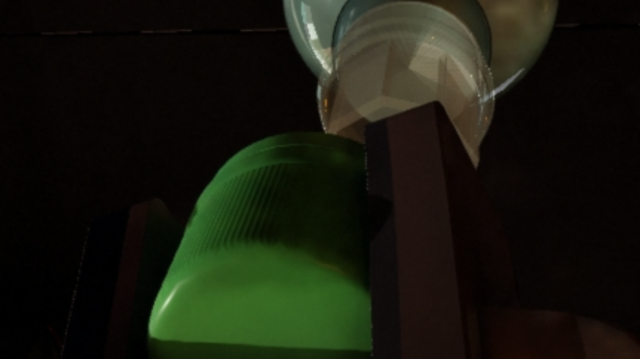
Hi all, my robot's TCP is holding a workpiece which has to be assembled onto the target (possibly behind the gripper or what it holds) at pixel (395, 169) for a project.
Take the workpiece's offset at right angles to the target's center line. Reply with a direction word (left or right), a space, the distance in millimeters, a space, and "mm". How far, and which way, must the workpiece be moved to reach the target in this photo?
right 7.8 mm
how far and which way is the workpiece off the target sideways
7.8 mm left
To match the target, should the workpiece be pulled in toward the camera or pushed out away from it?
Pushed out
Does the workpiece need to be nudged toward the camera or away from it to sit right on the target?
Away from it
